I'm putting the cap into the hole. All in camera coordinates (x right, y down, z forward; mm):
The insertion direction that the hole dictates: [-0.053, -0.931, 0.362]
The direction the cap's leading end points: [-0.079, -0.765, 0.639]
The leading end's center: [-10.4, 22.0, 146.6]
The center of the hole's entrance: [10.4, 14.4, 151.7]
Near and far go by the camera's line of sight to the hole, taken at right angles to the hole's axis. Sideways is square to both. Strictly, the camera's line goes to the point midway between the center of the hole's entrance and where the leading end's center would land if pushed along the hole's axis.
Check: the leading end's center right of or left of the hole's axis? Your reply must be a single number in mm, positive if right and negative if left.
-21.3
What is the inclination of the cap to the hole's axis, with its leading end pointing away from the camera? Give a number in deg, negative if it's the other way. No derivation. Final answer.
+19
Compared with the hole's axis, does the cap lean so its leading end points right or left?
Left
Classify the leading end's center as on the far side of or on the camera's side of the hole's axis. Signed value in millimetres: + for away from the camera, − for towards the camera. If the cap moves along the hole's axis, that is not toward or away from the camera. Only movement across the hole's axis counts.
-2.3
